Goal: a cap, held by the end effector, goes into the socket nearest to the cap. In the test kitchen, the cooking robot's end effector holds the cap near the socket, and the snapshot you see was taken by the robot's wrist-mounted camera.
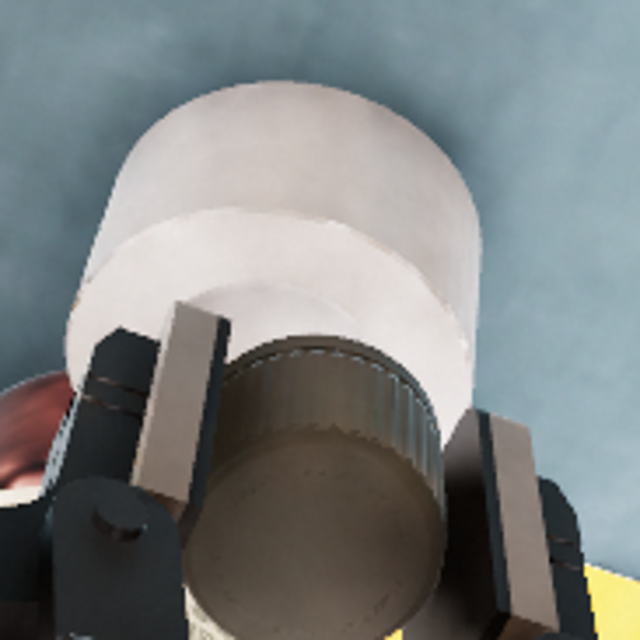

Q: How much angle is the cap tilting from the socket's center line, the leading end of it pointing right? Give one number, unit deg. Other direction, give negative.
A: -4

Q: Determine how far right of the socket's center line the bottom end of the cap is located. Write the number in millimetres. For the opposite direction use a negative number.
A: +7.4

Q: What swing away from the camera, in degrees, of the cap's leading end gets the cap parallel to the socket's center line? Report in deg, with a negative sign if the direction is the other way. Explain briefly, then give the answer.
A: If it were straight, the cap would be seen about 44° from end-on
It's seen about 33° from end-on
Its back end leans 44 - 33 = 11° toward the camera, so its leading end points away from the camera
=> -11

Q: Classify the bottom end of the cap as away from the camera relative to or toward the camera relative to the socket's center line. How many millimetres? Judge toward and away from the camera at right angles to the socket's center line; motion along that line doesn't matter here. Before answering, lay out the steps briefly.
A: Leading end at [313, 450], socket at [266, 377]
Gap along the axis ≈ 31.1 mm
Pushed straight in, it lands at [340, 284]
Its miss has a component of 104.0 px toward the camera
Scale that way ≈ 5.84 px/mm
Offset = 104.0 / 5.84 = 17.8 mm
=> 17.8 mm toward
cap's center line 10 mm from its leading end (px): [312, 500]
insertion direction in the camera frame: [0.10, -0.57, 0.81]
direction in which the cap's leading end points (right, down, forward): [0.01, -0.42, 0.91]
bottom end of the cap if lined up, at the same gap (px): [232, 545]
